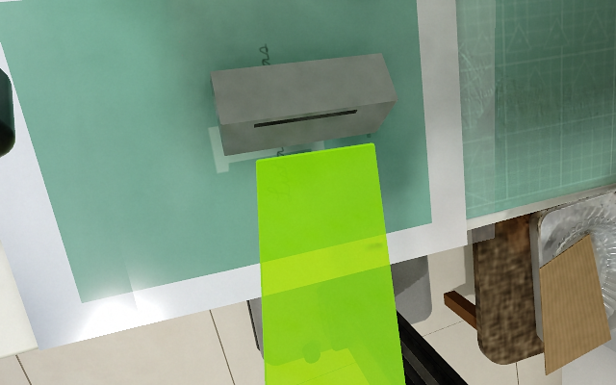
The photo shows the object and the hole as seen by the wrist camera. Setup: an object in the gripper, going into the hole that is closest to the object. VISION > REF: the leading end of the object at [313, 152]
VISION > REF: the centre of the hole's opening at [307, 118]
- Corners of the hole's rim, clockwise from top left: [254, 124], [357, 109], [356, 113], [254, 127]

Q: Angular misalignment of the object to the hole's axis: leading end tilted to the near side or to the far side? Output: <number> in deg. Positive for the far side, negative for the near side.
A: -1

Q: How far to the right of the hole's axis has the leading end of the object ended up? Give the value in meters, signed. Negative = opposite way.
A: -0.0011

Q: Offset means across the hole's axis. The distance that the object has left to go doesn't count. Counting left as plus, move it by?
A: -1.1 mm
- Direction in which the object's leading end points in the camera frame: [-0.07, -0.96, 0.26]

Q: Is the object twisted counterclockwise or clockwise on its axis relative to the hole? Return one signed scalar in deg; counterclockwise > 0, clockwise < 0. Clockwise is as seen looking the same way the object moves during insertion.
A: 21

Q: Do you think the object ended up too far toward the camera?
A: Yes

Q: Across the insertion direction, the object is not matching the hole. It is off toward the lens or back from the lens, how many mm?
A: Toward the lens, 15.4 mm.
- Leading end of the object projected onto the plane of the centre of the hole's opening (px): [300, 102]
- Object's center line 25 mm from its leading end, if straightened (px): [329, 209]
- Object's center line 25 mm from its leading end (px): [318, 211]

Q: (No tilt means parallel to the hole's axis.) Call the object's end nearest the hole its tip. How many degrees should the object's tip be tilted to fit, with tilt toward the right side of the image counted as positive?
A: -10°

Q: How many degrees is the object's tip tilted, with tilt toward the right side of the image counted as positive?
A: 10°
